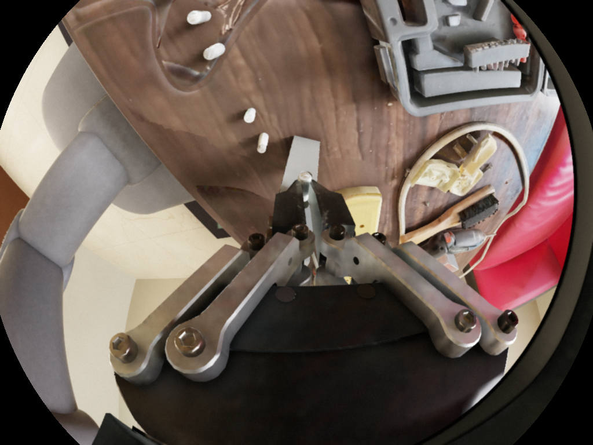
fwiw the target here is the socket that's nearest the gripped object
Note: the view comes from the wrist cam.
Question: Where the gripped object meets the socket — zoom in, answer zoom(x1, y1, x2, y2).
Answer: zoom(270, 160, 370, 260)
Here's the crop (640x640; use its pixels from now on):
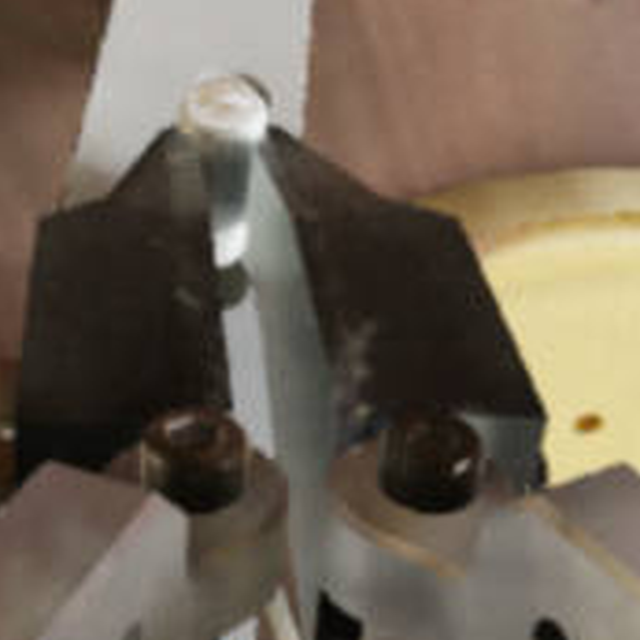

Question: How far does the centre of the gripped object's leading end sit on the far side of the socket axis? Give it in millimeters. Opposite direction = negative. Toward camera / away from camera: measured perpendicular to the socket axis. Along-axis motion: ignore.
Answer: +3.7

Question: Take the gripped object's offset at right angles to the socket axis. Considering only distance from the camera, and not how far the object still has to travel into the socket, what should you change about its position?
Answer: Move it closer to the camera

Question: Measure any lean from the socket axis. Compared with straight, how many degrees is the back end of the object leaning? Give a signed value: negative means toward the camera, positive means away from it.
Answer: -3°

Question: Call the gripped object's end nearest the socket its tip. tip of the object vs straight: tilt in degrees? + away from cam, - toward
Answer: +3°

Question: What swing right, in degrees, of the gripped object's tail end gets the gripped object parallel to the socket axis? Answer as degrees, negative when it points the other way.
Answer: +9

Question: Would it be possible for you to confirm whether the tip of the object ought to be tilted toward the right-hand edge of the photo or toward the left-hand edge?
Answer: It ought to be tilted toward the left-hand edge.
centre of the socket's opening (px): x=206, y=276
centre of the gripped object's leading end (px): x=211, y=246
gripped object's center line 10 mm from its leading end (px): x=217, y=176
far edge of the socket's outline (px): x=216, y=245
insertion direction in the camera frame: [-0.20, 0.58, 0.79]
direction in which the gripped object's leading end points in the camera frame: [-0.04, 0.58, 0.81]

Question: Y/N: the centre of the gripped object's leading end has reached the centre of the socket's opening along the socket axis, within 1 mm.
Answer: yes
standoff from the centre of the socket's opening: 0.5 mm
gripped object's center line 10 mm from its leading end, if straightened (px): x=234, y=177
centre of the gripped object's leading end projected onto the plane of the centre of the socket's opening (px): x=210, y=249
